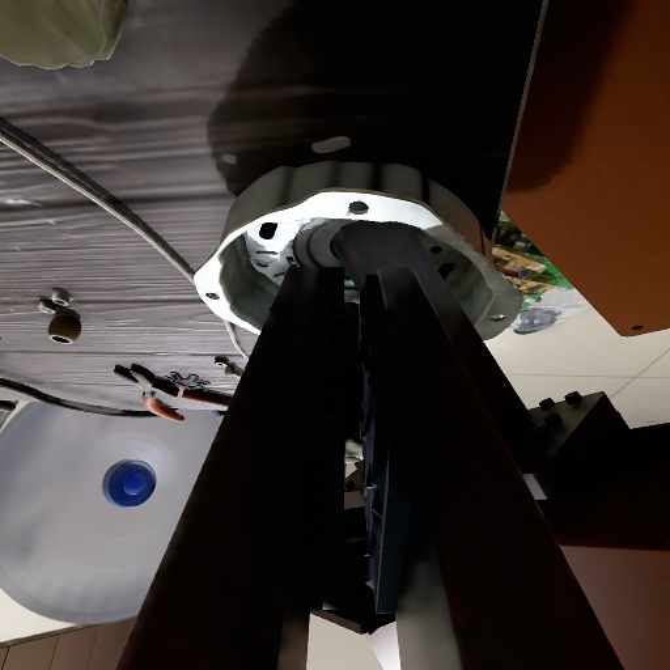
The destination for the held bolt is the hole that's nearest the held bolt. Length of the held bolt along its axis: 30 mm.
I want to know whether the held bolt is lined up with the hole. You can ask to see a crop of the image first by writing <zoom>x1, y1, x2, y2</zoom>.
<zoom>120, 100, 510, 490</zoom>
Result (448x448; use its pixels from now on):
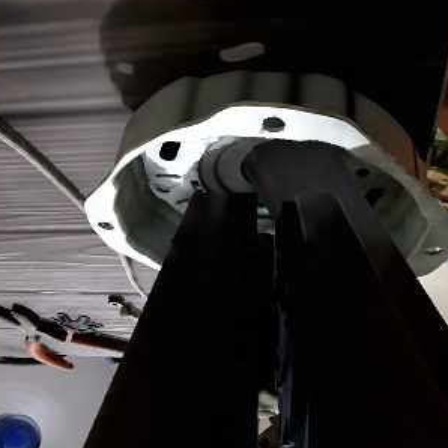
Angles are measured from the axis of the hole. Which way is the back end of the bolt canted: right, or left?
It's canted right.
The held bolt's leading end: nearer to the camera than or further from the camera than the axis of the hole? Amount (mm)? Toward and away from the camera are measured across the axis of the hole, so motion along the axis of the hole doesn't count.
1.9 mm nearer
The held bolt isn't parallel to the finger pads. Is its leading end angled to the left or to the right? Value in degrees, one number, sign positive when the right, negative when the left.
0
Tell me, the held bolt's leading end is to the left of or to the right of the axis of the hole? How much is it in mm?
0.2 mm left
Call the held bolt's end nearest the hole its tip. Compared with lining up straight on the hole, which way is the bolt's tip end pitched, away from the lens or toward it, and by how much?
Away from the lens, 4°
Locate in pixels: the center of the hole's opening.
(273, 124)
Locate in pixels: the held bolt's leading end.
(262, 236)
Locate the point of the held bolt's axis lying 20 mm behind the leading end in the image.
(262, 346)
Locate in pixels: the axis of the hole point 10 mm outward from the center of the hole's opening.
(270, 165)
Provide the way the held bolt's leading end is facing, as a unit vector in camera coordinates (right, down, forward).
[0.02, -0.87, 0.49]
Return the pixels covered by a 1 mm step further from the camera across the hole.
3.5
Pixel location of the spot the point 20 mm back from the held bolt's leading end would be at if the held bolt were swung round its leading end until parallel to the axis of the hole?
(252, 349)
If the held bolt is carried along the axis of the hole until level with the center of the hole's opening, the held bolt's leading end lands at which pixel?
(273, 118)
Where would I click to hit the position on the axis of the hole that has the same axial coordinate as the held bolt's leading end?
(263, 242)
